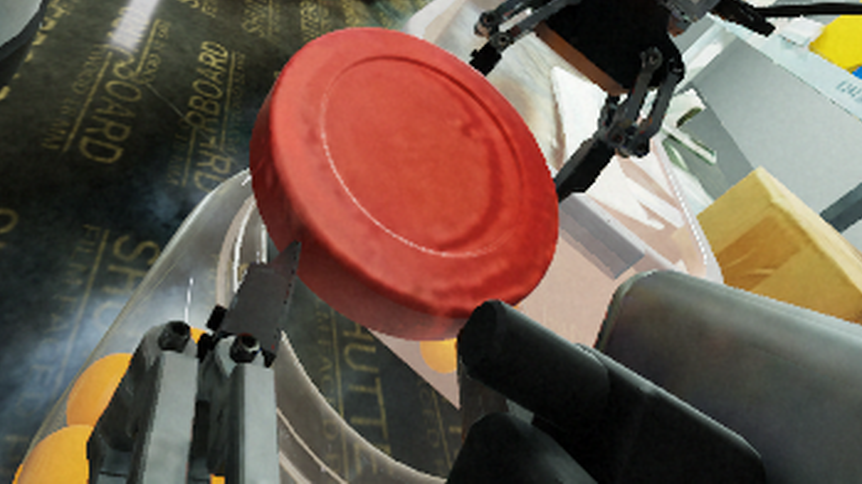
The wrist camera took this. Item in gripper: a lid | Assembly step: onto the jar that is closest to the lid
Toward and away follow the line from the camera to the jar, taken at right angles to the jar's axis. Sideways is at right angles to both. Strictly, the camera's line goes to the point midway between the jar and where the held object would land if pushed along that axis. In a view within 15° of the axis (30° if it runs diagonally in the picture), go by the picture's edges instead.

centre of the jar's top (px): (412, 282)
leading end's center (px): (402, 172)
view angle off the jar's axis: 52°
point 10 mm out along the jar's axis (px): (427, 267)
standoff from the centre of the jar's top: 0.025 m
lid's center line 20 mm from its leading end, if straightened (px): (430, 140)
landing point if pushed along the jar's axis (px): (368, 210)

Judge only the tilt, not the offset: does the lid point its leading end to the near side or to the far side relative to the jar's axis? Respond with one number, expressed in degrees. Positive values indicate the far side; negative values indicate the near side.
16

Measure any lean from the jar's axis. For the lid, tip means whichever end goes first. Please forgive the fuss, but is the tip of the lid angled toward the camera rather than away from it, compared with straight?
No

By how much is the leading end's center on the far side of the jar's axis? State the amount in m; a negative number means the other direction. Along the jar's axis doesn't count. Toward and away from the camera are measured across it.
0.011

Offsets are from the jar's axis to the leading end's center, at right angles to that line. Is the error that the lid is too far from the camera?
Yes
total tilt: 16°
